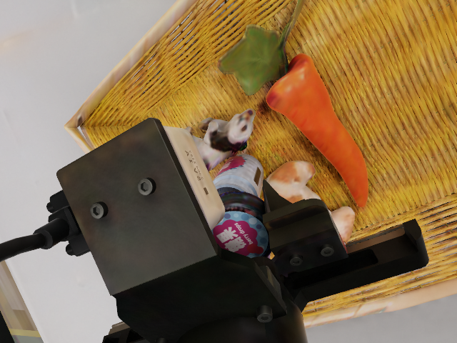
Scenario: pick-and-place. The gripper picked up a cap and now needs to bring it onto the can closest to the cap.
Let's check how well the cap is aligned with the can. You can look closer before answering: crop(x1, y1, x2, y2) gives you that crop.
crop(190, 150, 330, 290)
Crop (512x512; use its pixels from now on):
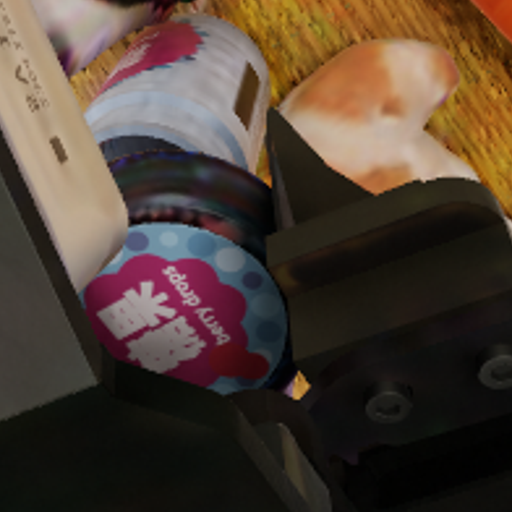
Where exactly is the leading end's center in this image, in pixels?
[173, 267]
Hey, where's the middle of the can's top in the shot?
[142, 210]
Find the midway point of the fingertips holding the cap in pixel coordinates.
[181, 177]
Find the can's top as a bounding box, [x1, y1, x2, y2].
[53, 125, 234, 289]
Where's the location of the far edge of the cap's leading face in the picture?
[134, 368]
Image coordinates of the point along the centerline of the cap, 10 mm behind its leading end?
[170, 300]
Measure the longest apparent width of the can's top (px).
183
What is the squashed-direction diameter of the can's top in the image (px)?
157
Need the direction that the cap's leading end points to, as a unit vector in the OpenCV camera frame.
[0.09, -0.39, 0.92]
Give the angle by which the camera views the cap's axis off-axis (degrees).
34
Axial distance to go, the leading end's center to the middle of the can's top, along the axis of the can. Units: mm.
32.3 mm
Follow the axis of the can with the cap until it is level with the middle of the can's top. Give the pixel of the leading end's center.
[199, 188]
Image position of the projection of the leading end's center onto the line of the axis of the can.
[107, 291]
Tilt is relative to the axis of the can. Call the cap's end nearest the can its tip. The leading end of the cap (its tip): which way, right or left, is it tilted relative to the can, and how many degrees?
Left, 6°
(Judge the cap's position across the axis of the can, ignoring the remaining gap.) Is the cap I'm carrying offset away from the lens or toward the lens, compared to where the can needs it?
It's offset toward the lens.
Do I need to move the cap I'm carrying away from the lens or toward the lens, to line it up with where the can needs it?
I need to move it away from the lens.
